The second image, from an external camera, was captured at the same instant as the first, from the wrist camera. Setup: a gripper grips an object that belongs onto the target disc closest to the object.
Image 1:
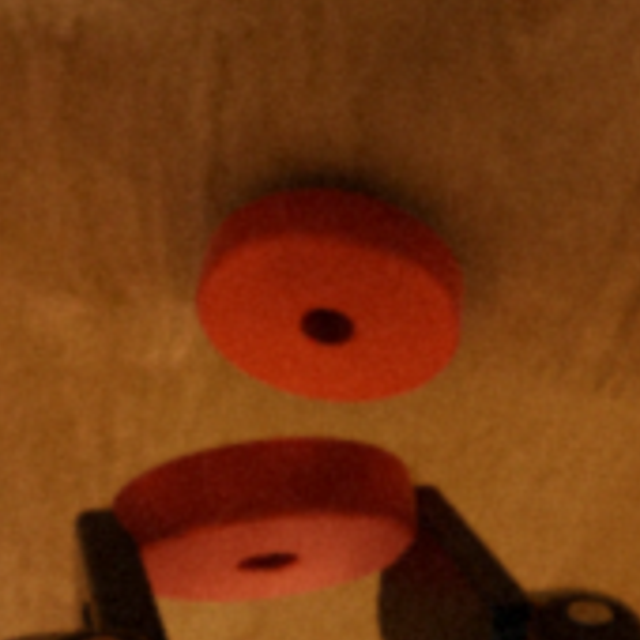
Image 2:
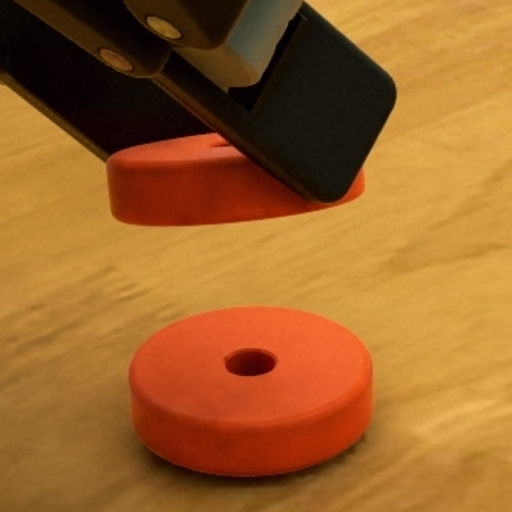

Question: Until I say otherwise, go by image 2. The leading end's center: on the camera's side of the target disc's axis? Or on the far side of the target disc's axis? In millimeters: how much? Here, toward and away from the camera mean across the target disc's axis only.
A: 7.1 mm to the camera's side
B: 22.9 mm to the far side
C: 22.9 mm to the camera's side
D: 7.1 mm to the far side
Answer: A
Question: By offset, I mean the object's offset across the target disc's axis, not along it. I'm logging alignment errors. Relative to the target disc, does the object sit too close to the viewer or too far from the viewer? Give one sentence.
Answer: It sits too close to the viewer.
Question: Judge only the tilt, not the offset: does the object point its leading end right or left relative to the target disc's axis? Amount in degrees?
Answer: right, 3.5°
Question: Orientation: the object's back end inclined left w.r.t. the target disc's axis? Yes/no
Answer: yes
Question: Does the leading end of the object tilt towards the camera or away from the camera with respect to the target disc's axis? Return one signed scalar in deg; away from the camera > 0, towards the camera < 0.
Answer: -20.3
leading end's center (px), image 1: (259, 489)
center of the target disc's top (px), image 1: (326, 328)
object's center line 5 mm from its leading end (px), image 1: (264, 527)
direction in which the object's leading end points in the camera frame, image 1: [-0.07, -0.93, 0.35]
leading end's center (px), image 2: (239, 207)
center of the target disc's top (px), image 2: (250, 362)
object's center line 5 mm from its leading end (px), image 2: (235, 173)
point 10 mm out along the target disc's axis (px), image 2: (247, 305)
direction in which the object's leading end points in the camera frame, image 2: [0.10, 0.98, 0.15]
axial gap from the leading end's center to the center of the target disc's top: 30.5 mm
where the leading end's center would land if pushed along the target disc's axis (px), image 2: (246, 385)
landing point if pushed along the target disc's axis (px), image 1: (295, 298)
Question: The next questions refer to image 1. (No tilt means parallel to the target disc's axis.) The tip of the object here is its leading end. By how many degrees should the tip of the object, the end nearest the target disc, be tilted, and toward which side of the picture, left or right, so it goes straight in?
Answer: 17.4° to the right
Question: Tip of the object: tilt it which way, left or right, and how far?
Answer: 17.4° to the right
